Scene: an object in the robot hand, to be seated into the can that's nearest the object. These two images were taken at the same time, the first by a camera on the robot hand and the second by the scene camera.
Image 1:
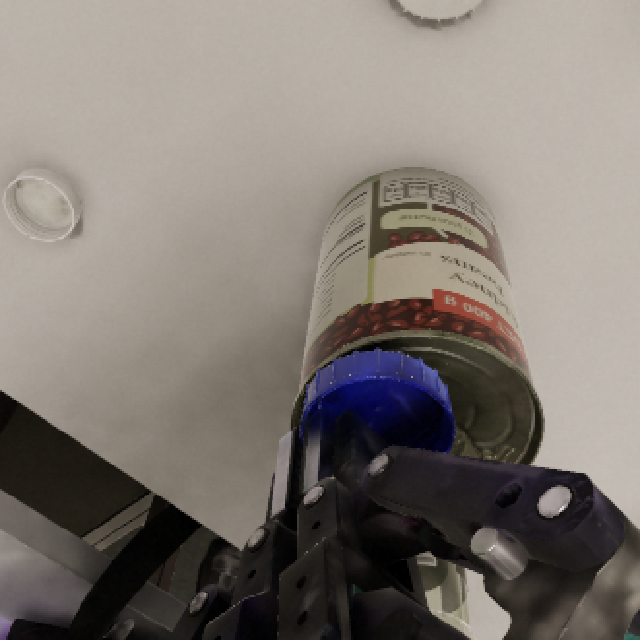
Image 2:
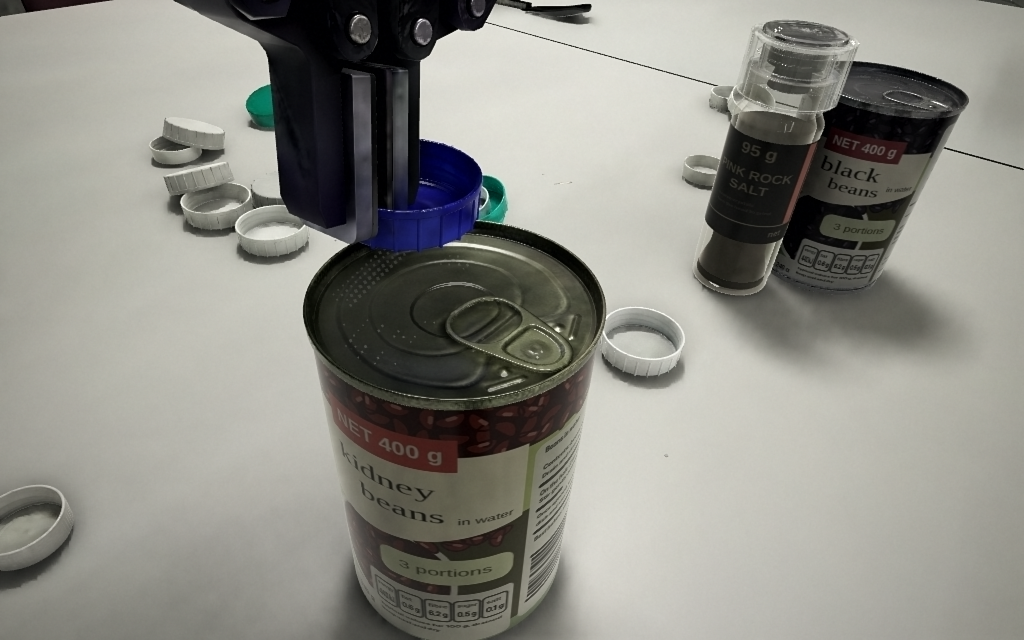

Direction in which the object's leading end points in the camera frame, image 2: [-0.09, 0.76, 0.64]
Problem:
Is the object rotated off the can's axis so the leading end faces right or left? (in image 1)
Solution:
Left
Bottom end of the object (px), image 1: [376, 404]
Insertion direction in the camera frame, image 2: [-0.05, 0.78, 0.62]
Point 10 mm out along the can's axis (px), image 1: [416, 461]
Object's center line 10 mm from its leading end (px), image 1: [376, 430]
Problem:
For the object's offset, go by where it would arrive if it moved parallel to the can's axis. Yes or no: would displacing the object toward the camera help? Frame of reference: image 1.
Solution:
No
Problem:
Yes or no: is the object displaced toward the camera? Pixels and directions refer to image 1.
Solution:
Yes
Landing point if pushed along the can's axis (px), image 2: [407, 247]
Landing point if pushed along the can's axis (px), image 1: [377, 377]
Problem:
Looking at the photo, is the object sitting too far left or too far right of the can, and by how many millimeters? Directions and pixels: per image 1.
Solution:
Too far left, 11.0 mm
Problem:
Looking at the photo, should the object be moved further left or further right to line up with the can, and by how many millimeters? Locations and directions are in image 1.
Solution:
Further right, 11.0 mm
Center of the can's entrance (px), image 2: [457, 293]
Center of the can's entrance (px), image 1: [415, 436]
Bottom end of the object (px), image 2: [404, 211]
